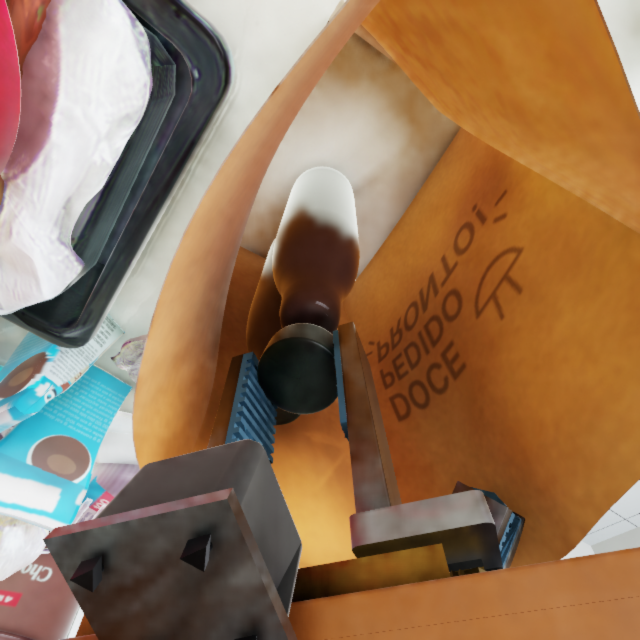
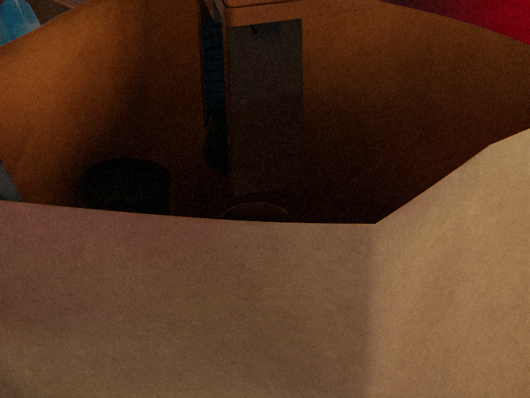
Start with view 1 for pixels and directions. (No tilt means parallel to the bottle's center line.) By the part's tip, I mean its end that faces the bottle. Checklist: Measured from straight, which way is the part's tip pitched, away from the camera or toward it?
The tip is pitched 13° away from the camera.
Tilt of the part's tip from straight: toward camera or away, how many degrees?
Away, 13°
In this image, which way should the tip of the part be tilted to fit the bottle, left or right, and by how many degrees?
Left, 6 degrees
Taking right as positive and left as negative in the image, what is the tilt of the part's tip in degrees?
6°
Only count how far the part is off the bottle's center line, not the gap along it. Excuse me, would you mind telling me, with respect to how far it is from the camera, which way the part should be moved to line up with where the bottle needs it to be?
Nearer the camera
